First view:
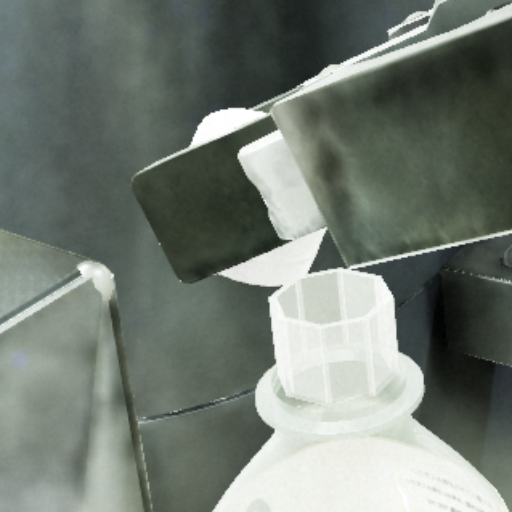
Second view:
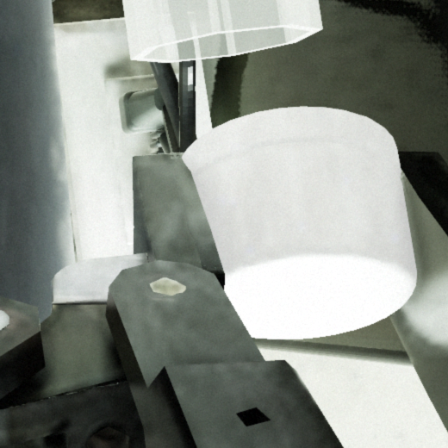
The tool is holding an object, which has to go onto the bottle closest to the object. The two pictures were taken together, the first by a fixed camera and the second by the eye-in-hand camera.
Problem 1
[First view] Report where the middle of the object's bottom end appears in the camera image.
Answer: (236,237)
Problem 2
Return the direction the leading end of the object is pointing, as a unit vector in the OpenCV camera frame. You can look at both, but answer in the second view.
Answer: [-0.02, -0.84, 0.54]
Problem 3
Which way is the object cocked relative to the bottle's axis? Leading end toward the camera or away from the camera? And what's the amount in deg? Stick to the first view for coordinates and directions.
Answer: Away, 7 deg
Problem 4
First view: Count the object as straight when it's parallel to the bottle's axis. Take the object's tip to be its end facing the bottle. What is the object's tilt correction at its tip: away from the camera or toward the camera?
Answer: The tip needs 7° toward the camera.
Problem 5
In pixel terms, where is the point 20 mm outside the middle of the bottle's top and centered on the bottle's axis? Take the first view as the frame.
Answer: (320,202)
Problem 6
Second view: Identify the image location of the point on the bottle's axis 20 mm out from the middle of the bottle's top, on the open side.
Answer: (248,204)
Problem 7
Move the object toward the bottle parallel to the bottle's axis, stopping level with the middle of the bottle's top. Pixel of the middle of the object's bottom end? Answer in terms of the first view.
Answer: (245,309)
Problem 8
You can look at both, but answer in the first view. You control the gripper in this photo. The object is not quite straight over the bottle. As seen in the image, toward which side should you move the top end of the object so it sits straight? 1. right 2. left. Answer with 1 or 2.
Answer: 2
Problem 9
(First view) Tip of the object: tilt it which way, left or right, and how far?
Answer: 27° to the right
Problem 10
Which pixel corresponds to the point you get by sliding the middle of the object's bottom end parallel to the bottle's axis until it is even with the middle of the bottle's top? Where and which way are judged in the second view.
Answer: (269,53)
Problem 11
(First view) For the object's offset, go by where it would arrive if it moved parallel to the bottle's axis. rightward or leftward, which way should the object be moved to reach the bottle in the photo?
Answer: rightward
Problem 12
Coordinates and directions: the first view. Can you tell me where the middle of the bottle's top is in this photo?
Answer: (330,297)
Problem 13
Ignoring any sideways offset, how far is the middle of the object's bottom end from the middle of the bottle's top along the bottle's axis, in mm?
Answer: 15 mm
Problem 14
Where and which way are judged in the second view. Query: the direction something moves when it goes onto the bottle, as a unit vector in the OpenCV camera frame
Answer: [-0.13, -0.99, 0.10]
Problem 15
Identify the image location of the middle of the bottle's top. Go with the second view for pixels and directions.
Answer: (225,45)
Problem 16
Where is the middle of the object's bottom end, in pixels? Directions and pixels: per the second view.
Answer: (286,163)
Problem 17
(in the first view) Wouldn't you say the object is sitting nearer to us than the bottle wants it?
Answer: Yes
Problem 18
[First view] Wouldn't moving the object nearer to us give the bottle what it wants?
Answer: No
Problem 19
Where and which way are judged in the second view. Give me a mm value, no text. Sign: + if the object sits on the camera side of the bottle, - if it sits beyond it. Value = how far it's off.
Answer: -15
